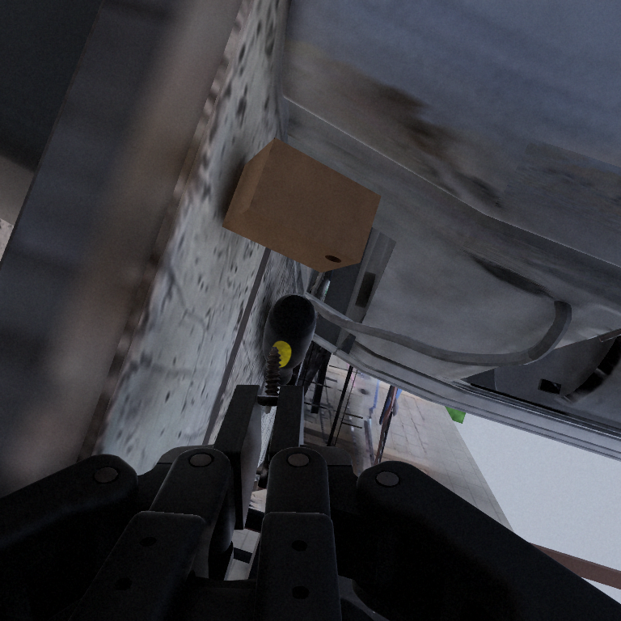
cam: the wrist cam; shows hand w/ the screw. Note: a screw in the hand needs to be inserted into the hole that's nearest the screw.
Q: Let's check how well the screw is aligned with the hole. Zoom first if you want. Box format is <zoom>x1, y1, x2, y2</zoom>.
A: <zoom>150, 210, 410, 470</zoom>
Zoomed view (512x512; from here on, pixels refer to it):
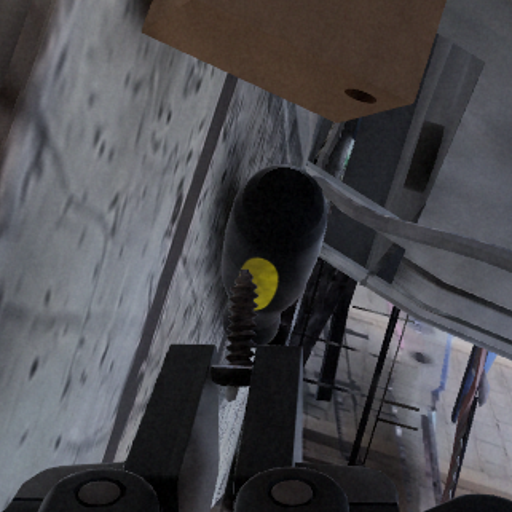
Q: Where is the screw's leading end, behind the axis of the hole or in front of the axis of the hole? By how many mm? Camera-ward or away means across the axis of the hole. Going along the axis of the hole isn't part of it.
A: in front, 2.3 mm
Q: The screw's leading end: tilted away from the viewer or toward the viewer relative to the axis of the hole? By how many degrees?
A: toward, 1°
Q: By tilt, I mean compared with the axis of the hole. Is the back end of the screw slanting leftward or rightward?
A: It slants rightward.
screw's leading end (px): (244, 269)
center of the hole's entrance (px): (360, 96)
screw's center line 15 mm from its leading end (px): (238, 373)
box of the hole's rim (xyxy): [344, 88, 376, 103]
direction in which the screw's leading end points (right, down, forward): [0.05, -0.98, 0.18]
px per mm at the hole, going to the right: 6.5
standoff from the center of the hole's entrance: 31.3 mm
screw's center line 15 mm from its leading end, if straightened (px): (210, 368)
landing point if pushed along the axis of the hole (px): (311, 74)
